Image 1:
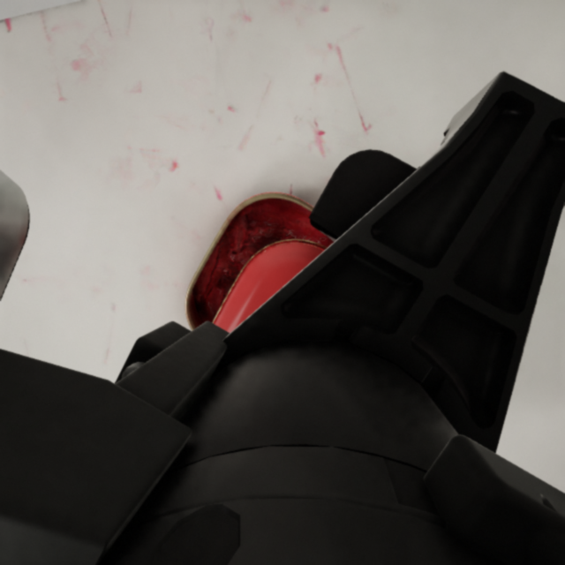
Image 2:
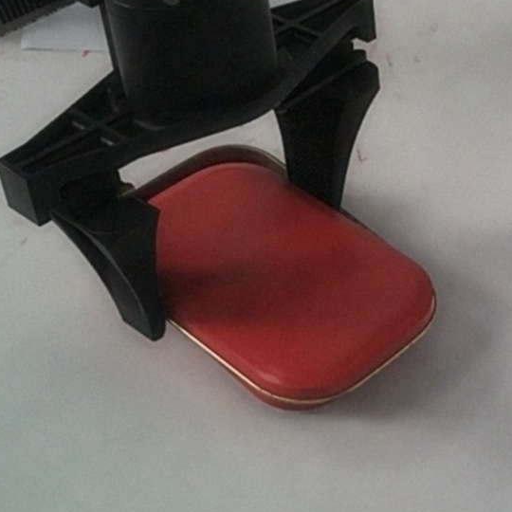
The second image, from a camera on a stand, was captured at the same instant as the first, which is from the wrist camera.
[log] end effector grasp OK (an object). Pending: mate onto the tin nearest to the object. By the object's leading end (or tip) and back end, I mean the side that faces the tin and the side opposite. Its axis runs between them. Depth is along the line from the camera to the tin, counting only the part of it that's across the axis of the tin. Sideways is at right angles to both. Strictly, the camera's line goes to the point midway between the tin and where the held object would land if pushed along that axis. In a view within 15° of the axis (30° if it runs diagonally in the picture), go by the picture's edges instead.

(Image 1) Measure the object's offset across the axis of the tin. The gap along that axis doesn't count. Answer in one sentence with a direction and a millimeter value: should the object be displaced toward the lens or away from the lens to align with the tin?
It should be displaced 22.3 mm toward the lens.
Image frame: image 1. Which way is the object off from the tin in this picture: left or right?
right
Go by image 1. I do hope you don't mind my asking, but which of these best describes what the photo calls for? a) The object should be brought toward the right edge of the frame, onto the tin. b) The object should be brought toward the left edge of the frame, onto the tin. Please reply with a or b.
b
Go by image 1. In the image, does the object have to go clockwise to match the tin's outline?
Yes.
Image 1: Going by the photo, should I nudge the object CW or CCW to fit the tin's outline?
Nudge it 2.2° CW.
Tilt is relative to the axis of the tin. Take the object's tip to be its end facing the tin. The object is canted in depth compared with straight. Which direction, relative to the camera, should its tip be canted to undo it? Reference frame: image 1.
Toward the camera
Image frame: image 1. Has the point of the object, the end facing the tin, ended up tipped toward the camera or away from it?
Away from it
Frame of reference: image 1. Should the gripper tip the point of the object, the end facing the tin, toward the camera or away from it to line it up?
Toward the camera
